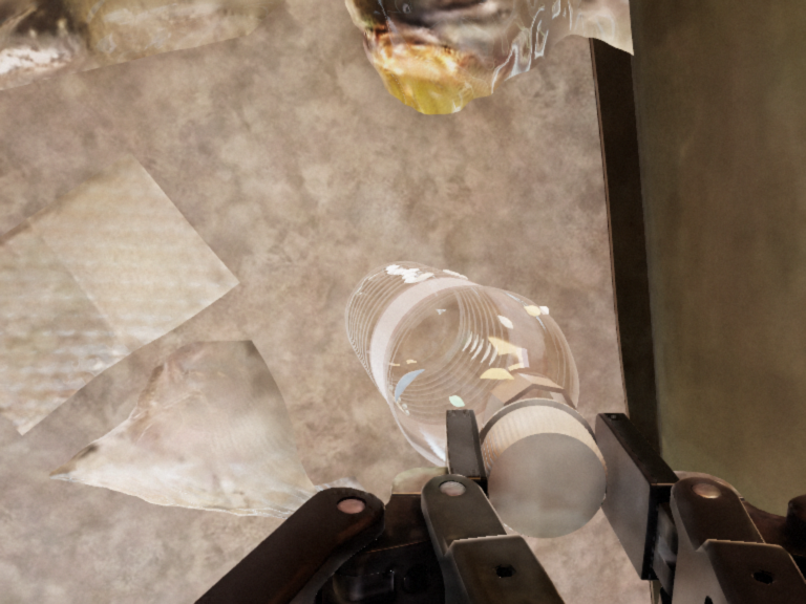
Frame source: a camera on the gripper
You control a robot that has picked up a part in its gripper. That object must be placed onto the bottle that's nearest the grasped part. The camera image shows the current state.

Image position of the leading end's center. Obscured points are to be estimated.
(535, 454)

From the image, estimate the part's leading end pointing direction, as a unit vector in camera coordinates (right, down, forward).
[0.02, -0.24, 0.97]

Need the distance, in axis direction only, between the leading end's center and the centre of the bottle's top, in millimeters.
12.4

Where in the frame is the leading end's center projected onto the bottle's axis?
(558, 442)

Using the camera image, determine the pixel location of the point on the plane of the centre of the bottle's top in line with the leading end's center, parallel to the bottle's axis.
(516, 438)

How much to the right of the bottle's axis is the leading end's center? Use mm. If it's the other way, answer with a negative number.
-6.2

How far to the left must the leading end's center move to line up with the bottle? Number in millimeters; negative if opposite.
-6.2

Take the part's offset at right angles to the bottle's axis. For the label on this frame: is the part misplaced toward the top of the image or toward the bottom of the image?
Bottom

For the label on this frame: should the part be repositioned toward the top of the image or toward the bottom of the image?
Top

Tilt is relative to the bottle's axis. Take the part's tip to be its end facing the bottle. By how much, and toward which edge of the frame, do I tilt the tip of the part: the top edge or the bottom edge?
6° toward the bottom edge

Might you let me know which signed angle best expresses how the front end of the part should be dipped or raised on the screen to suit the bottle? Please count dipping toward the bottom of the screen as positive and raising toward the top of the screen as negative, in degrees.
+6°

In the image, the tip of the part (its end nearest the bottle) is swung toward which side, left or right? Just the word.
right
